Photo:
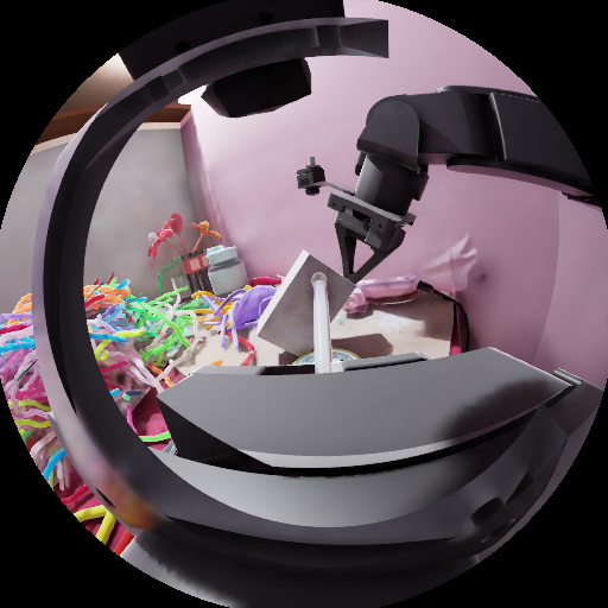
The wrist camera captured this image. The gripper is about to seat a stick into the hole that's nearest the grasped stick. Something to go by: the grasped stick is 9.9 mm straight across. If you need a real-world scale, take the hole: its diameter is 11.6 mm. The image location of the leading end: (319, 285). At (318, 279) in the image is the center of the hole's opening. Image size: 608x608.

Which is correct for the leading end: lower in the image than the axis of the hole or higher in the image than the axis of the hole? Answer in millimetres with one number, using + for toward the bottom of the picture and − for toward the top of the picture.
3.9
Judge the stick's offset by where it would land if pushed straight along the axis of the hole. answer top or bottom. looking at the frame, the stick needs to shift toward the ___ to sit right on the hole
top
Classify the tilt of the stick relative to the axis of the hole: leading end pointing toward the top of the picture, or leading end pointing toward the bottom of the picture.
Up
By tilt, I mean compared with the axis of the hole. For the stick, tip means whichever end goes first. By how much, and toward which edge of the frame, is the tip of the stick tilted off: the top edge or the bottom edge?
25° toward the top edge
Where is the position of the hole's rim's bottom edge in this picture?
(318, 286)
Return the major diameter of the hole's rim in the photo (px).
15 px
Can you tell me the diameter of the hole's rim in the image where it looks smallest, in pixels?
15 px
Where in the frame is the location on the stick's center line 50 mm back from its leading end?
(322, 340)
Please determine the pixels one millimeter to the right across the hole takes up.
1.3
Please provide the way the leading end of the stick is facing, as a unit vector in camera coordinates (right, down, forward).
[0.02, -0.71, 0.70]
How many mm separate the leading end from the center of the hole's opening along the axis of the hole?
Hard to tell from this far: probably 0 to 9 mm. A closer look would settle it.
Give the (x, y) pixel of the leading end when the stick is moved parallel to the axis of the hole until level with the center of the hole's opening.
(319, 284)
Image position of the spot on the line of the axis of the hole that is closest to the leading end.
(319, 280)
